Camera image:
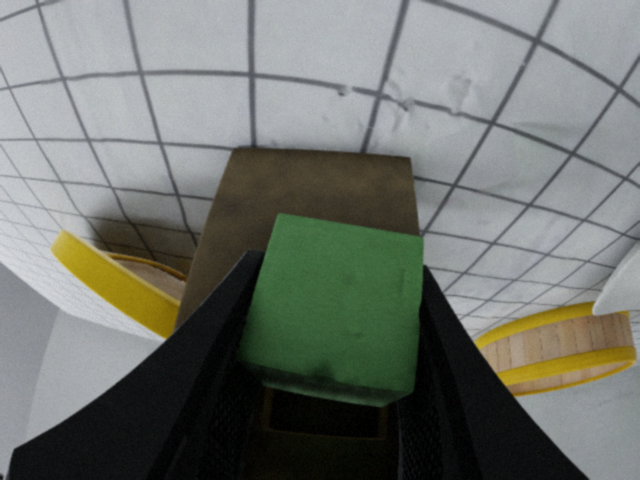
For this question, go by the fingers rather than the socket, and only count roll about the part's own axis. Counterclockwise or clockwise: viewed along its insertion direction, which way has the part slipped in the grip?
It has slipped clockwise in the grip.

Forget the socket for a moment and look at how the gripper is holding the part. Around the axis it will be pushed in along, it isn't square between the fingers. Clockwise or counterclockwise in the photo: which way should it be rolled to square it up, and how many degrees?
counterclockwise, 5.0 degrees

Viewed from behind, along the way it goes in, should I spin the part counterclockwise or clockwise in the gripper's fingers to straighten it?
counterclockwise

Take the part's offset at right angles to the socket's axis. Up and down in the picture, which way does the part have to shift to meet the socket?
Down

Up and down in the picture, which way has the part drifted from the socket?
Up

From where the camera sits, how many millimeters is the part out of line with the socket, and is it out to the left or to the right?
1.6 mm, to the right

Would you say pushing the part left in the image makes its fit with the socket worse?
No

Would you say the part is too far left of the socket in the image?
No

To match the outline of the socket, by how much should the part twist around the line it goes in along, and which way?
Anticlockwise, 5.5°.

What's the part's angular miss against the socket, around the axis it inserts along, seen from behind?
5.5 degrees clockwise

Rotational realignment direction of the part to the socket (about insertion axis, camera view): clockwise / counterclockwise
counterclockwise
